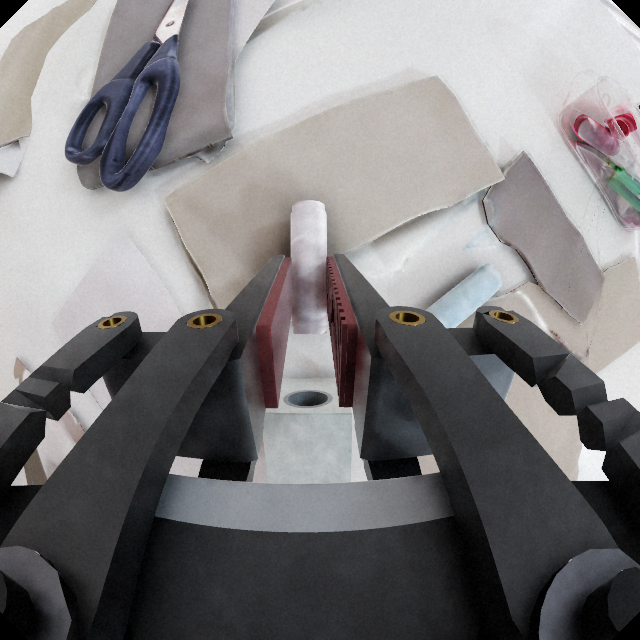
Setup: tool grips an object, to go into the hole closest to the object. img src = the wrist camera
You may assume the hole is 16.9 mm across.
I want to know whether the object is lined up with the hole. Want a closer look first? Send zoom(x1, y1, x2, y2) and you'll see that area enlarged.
zoom(160, 190, 450, 480)
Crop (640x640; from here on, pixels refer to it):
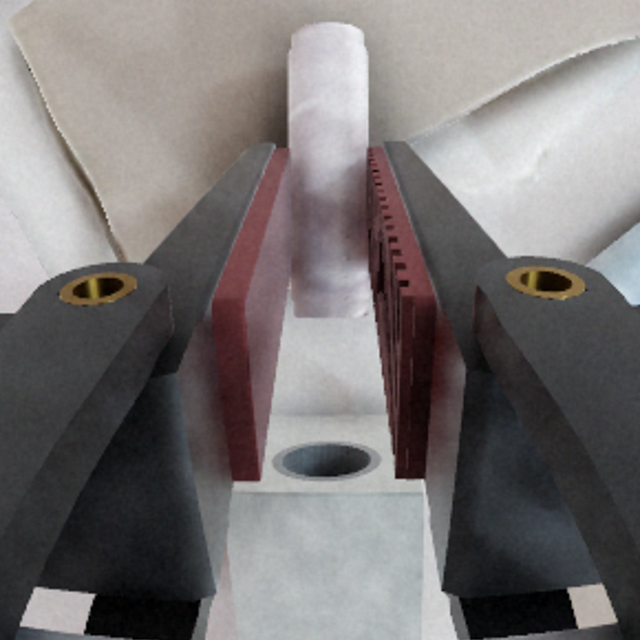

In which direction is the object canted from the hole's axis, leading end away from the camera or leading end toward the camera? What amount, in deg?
Toward, 5°

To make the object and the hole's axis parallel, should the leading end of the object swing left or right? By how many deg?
Right, 1°

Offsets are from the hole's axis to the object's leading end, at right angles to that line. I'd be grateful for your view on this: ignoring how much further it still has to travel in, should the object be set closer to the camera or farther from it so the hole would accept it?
closer

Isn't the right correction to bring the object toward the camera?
Yes

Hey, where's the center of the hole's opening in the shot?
(326, 459)

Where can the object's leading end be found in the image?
(330, 316)

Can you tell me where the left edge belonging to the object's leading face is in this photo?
(293, 316)

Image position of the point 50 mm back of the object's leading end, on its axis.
(327, 57)

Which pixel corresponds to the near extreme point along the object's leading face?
(331, 319)

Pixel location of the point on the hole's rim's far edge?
(326, 444)

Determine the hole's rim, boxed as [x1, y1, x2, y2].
[281, 444, 371, 477]

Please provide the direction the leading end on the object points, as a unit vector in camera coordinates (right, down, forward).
[0.01, 1.00, 0.03]

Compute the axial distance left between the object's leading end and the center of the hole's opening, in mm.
26.7 mm

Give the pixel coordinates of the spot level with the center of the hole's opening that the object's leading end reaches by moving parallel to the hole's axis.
(334, 449)

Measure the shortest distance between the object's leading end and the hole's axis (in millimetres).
5.5 mm
